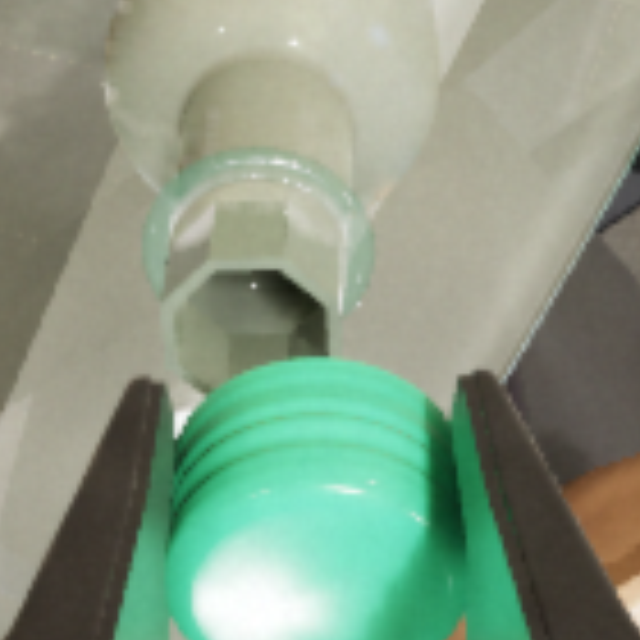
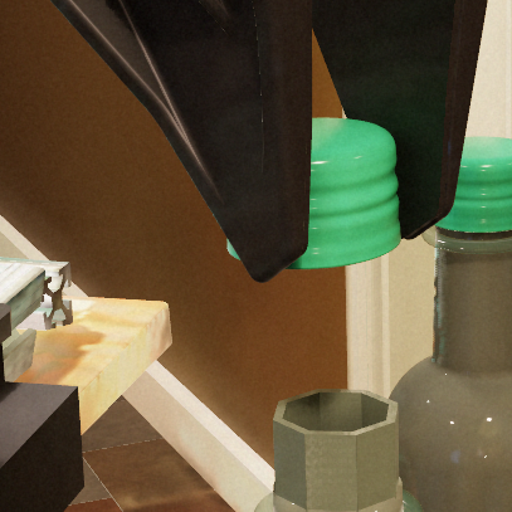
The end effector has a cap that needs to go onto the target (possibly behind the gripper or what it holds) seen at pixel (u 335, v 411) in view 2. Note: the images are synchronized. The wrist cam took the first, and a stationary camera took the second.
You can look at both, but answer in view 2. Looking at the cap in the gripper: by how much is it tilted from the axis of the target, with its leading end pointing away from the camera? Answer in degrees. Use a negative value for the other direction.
0
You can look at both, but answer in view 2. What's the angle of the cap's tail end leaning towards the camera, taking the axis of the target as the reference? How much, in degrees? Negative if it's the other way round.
0
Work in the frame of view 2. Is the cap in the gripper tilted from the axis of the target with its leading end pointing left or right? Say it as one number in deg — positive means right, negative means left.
2
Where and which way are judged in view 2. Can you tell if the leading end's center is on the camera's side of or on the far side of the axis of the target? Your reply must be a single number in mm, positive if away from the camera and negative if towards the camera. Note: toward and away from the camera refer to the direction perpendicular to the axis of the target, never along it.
-8.1
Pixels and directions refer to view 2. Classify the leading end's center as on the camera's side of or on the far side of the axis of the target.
camera's side
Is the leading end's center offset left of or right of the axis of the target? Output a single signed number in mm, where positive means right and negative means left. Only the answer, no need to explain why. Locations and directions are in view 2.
-2.7
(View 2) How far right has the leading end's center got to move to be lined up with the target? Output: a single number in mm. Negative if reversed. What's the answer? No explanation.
2.7
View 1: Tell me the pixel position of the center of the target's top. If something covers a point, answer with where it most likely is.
(251, 335)
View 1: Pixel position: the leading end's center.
(316, 472)
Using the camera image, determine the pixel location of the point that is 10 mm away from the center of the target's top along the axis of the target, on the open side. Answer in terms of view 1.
(247, 389)
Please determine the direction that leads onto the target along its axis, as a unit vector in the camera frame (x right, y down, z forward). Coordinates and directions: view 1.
[0.03, -0.35, 0.94]
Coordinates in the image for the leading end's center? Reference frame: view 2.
(314, 244)
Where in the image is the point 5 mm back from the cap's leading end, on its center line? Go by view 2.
(312, 211)
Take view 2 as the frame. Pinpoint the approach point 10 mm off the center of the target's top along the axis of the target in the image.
(334, 350)
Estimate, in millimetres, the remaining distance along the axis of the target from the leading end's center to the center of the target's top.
29.8 mm
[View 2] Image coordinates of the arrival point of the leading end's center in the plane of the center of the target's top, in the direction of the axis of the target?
(318, 431)
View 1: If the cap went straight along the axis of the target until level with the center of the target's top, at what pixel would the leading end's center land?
(318, 296)
